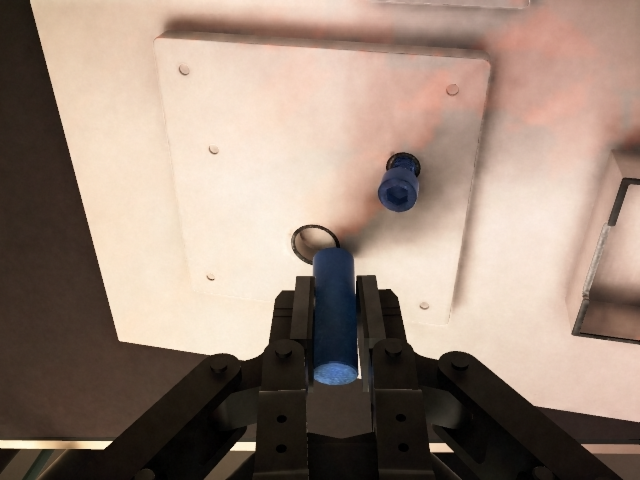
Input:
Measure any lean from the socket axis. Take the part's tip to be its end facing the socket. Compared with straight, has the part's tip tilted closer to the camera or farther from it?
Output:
Closer to the camera.
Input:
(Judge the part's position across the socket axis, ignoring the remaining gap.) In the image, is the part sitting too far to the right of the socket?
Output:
Yes
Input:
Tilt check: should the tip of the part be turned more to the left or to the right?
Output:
right
